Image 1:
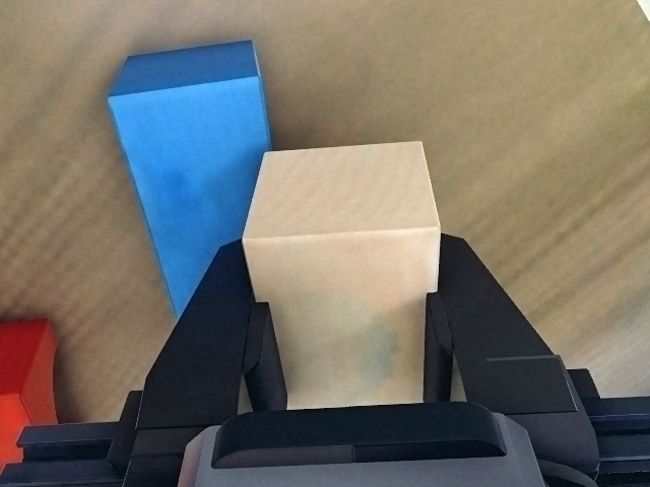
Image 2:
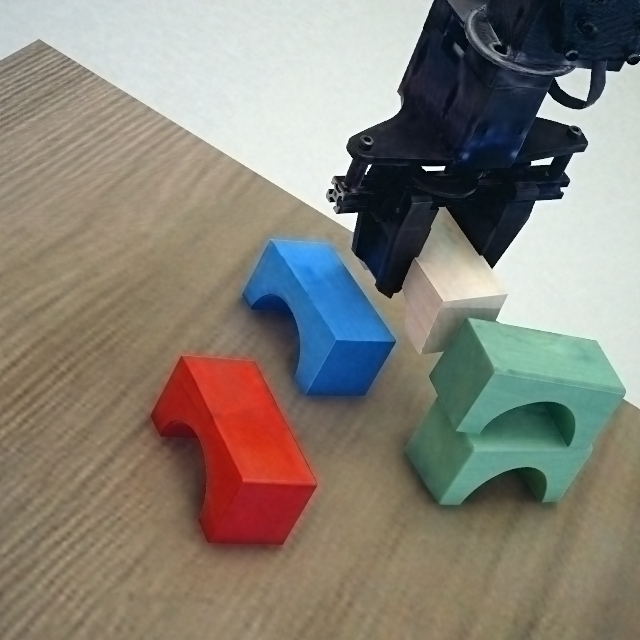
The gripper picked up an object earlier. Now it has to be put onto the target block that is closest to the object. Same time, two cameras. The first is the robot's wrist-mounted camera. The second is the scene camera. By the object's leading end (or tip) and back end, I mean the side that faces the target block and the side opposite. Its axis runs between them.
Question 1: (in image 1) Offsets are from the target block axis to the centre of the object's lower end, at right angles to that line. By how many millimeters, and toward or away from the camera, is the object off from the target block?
13.7 mm away from the camera.

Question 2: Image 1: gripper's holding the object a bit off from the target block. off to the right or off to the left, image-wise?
to the right

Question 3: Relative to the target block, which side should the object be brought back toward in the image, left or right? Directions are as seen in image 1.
Left

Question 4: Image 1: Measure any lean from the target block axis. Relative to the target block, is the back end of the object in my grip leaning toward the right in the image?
No

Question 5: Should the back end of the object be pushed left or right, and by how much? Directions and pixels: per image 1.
Right, 11°

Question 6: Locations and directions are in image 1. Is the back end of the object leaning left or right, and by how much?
Left, 11°

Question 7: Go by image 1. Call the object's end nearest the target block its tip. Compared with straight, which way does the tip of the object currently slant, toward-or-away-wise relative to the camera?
Toward the camera
